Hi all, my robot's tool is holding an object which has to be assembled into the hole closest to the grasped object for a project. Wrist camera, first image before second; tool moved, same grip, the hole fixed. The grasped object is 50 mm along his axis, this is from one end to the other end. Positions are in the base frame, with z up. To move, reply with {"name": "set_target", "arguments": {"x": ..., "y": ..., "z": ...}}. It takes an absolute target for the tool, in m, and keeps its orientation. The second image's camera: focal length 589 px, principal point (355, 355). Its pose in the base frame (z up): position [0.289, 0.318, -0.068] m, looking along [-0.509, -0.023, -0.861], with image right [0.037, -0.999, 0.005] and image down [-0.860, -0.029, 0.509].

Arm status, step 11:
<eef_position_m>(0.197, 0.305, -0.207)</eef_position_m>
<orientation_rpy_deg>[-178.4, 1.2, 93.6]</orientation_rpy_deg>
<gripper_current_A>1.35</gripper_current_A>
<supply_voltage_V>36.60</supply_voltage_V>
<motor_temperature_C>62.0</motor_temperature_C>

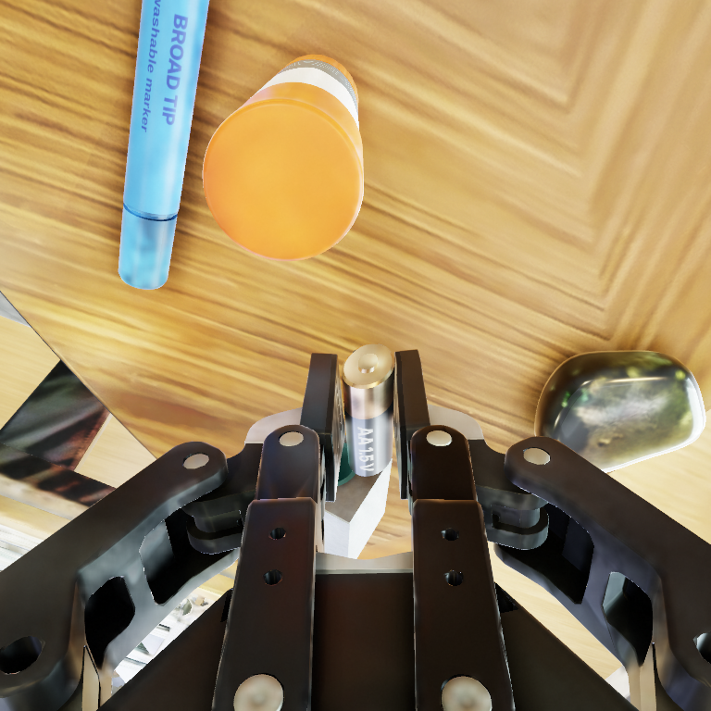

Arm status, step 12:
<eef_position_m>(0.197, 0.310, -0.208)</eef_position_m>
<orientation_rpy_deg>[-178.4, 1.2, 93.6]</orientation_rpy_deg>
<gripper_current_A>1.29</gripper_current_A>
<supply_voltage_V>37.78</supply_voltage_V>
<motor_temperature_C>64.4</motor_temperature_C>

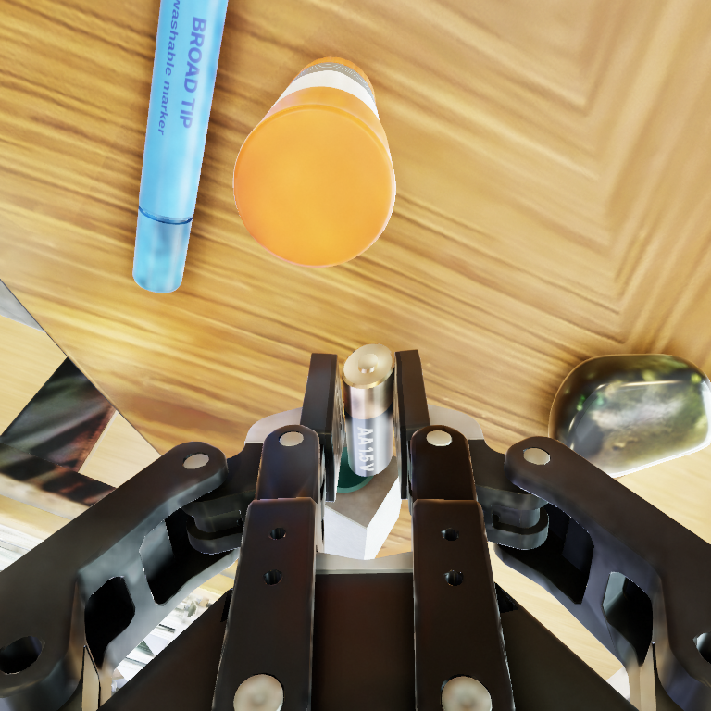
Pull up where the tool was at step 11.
(0.197, 0.305, -0.207)
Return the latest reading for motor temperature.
64.4 C
